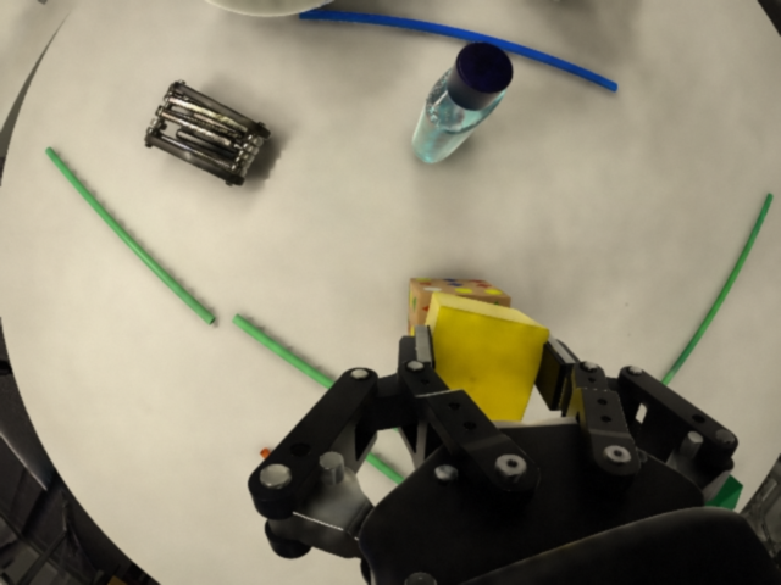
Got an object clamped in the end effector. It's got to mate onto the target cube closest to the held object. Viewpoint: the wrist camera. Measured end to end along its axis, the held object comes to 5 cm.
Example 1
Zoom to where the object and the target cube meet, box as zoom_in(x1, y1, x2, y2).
zoom_in(380, 260, 560, 440)
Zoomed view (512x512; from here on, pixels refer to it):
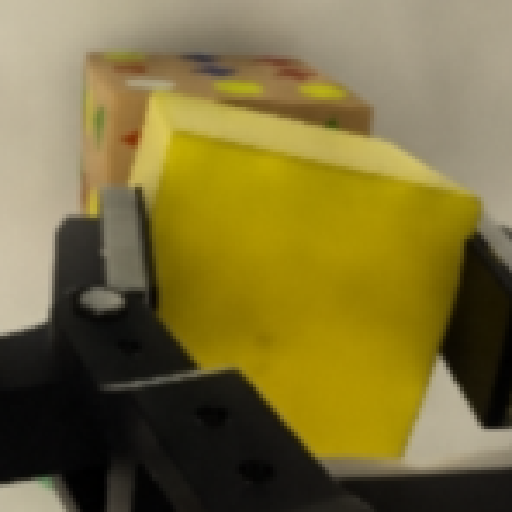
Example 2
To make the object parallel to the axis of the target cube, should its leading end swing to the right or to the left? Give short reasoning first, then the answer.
Leading end at (244, 237)
30 mm back along its center line: (270, 286)
If it were straight, that would be at (281, 295)
The difference has a component of 11.7 px to the left
At about 5.75 px/mm, that's 11.7 / 5.75 = 2.0 mm
Its tail end leans asin(2.0 / 30) = 4° that way, so its leading end points to the right
So: Left
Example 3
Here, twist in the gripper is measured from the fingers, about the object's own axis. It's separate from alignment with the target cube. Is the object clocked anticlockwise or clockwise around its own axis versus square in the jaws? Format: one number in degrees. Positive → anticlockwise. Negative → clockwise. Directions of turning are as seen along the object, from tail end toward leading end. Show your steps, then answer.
Across its leading end, its midline runs from (121, 210) to (360, 261)
Square in the fingers, that would run from (118, 233) to (365, 239)
So it's rolled about 11° clockwise
So: -11
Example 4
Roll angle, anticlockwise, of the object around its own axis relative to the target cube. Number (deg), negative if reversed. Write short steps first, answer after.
Across its leading end, its midline runs from (121, 210) to (360, 261)
Matched to the target cube, that would run from (118, 229) to (364, 242)
So it's rolled about 9° clockwise
So: -9
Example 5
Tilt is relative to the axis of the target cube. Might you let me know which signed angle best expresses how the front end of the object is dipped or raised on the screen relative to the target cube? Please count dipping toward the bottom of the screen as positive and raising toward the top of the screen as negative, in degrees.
+3°
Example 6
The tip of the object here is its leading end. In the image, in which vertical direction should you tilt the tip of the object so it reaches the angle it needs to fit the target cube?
Up
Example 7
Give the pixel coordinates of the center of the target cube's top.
(233, 231)
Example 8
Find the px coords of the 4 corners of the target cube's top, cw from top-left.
(110, 91), (376, 106), (339, 353), (89, 348)
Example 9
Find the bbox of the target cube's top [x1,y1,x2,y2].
[89, 91, 376, 353]
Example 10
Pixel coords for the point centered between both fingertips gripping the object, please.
(273, 242)
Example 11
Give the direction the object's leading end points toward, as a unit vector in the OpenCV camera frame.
[0.05, -0.14, 0.99]
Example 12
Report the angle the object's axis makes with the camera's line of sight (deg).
18
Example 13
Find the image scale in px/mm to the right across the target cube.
4.9
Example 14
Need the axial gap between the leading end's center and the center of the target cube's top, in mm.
4.6
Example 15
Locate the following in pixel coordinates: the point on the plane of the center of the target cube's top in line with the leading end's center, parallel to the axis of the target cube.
(239, 229)
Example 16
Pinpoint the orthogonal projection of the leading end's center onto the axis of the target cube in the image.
(237, 238)
